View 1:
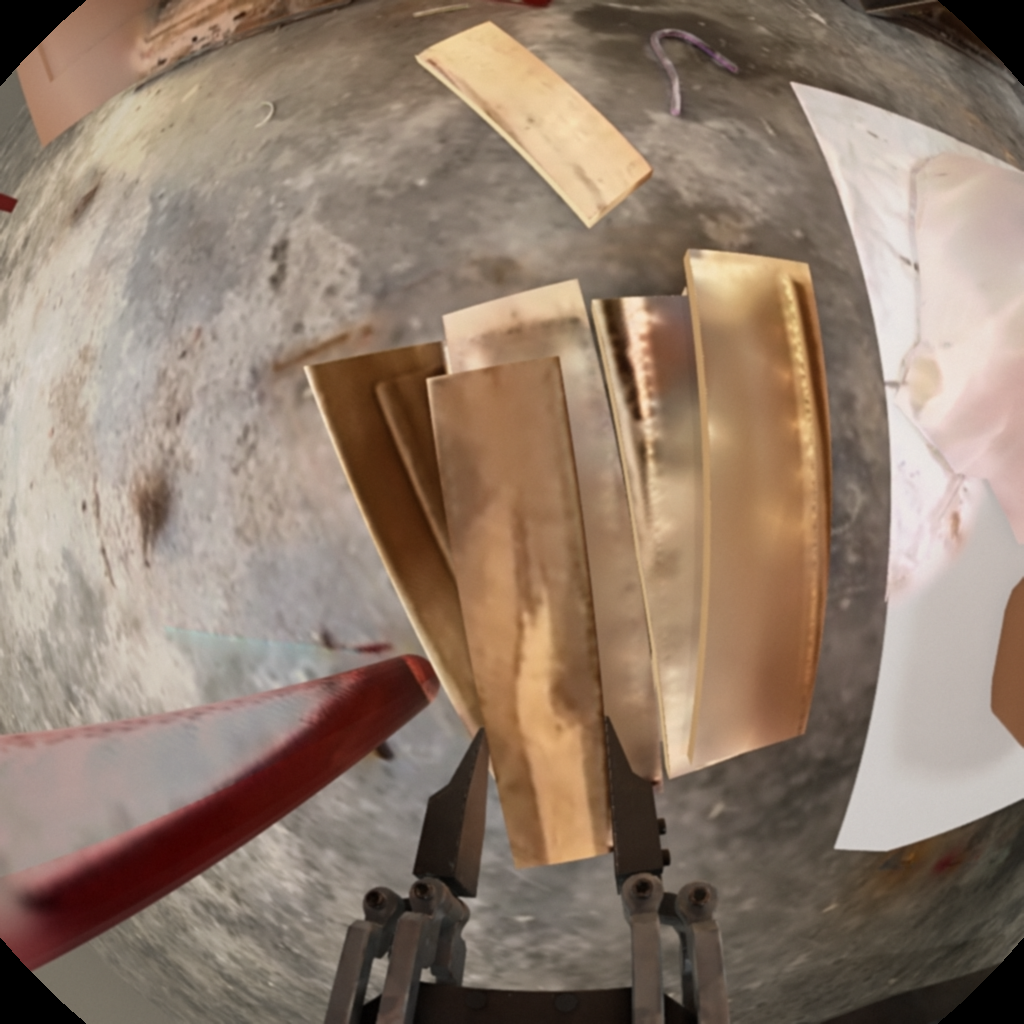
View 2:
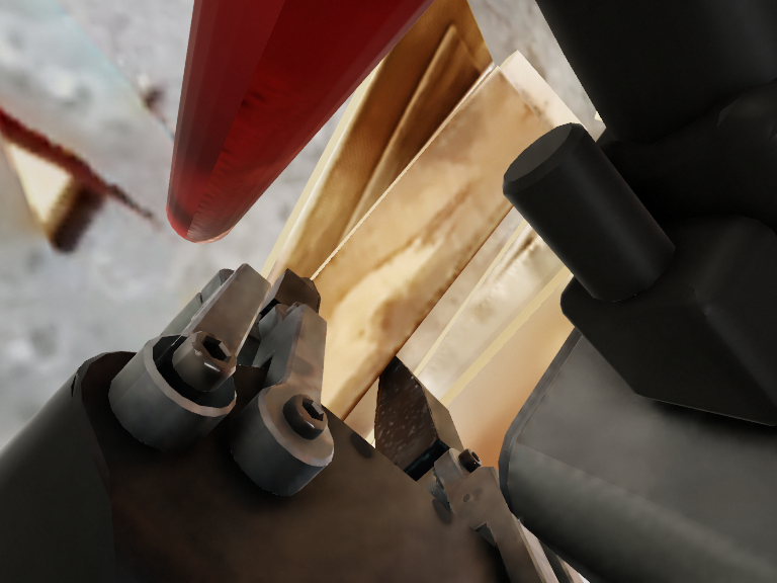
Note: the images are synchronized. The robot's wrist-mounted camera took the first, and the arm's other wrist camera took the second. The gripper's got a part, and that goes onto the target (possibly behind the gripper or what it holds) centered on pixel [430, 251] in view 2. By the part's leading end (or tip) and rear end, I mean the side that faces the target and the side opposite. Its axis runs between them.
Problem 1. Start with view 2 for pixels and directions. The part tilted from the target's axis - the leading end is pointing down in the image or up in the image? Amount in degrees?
down, 1 degree
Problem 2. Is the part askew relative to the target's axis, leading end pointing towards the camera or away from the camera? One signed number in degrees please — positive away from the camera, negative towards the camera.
-1
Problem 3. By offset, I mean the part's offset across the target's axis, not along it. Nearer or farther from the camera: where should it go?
farther
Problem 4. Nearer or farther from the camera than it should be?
nearer
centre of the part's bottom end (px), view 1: (539, 645)
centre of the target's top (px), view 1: (562, 573)
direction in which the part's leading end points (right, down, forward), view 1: [0.16, -0.01, 0.99]
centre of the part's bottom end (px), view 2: (393, 271)
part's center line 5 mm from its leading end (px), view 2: (398, 269)
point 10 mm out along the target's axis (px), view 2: (441, 249)
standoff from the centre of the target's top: 11.3 mm
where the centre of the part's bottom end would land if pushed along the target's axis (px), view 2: (382, 272)
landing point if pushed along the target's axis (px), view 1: (542, 635)
